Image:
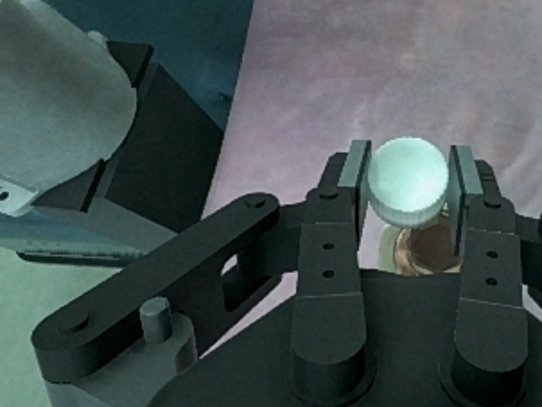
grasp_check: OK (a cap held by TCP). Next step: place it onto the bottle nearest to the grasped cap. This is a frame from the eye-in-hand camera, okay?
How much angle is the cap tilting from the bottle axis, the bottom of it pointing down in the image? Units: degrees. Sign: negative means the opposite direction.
4

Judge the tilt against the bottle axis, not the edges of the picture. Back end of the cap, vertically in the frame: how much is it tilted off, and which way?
4°, up

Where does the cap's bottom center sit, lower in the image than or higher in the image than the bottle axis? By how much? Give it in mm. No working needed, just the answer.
15.2 mm higher

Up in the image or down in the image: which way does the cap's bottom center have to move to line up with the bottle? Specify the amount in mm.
15.2 mm down

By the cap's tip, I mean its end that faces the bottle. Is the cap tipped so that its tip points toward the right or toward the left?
Its tip points toward the left.

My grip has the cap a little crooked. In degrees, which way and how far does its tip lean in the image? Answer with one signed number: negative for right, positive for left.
4°
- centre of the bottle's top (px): [436, 242]
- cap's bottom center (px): [407, 190]
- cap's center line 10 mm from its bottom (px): [407, 179]

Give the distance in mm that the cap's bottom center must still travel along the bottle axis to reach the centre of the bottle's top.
Can't tell exactly when looking along the axis: probably 6 to 26 mm. A side view would settle it.
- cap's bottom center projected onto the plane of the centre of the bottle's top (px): [410, 203]
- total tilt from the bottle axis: 6°
